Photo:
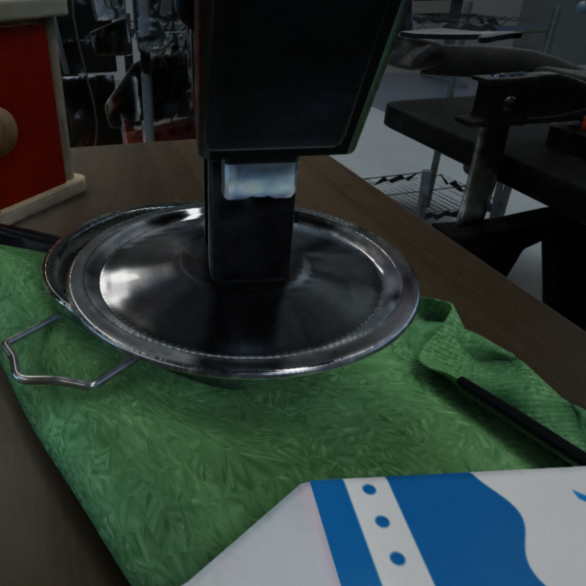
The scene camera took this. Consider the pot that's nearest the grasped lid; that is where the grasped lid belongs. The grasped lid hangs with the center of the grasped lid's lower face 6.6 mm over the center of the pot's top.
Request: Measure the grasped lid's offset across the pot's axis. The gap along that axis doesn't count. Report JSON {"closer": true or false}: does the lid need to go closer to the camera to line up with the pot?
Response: {"closer": false}
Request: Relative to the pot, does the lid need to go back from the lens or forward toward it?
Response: Back from the lens, 27 mm.
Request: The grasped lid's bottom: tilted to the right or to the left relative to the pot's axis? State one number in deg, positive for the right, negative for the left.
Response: 0
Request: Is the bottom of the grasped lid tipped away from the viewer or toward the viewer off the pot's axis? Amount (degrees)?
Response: 1 degree away
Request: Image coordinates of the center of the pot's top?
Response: [187, 251]
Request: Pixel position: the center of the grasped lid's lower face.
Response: [239, 272]
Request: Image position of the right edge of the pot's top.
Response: [332, 251]
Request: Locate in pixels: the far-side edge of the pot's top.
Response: [192, 199]
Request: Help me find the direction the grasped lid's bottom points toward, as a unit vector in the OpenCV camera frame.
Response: [0.01, 0.87, 0.49]
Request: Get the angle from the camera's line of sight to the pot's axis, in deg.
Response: 64
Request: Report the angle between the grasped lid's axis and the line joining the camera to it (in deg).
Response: 61
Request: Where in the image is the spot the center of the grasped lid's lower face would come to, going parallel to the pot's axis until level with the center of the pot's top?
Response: [238, 291]
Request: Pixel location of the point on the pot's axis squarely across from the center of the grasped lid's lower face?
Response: [187, 234]
